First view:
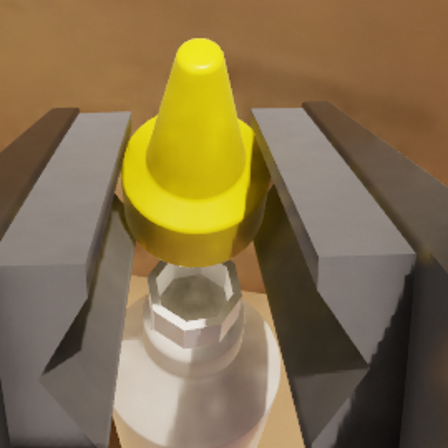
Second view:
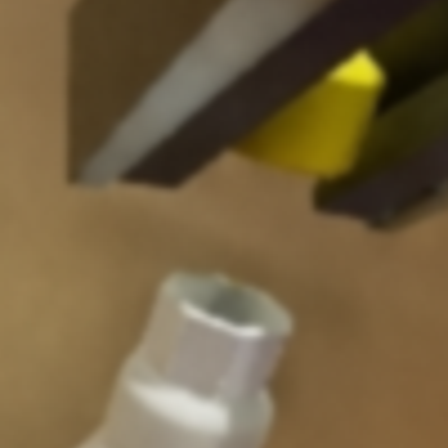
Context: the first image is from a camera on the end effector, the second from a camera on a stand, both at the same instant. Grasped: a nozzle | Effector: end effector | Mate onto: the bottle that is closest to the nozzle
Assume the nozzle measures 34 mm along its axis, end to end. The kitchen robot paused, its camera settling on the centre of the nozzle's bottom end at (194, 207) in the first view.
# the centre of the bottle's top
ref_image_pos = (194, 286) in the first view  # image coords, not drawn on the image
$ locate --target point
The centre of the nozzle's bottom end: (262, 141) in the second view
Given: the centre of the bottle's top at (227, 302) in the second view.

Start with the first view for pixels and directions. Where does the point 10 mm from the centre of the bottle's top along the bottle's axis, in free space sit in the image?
(195, 258)

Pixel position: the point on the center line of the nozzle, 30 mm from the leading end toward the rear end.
(199, 75)

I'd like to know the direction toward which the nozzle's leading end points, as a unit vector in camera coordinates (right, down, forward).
[-0.06, 0.47, 0.88]

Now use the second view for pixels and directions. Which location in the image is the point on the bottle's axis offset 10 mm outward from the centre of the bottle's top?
(257, 220)

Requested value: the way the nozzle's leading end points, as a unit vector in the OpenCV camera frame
[-0.35, 0.82, 0.46]

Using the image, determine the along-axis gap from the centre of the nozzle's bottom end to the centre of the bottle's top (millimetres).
17.5 mm

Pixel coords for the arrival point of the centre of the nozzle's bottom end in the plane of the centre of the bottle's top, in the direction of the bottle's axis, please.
(212, 284)

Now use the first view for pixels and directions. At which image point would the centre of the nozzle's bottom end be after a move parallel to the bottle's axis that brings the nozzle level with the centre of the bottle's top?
(192, 261)

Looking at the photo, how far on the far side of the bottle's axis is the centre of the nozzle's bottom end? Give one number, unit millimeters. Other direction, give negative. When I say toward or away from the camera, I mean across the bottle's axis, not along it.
4.4

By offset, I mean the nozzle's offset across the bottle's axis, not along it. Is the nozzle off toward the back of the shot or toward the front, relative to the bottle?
Toward the back

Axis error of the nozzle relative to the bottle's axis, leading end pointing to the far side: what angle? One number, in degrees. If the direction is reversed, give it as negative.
0
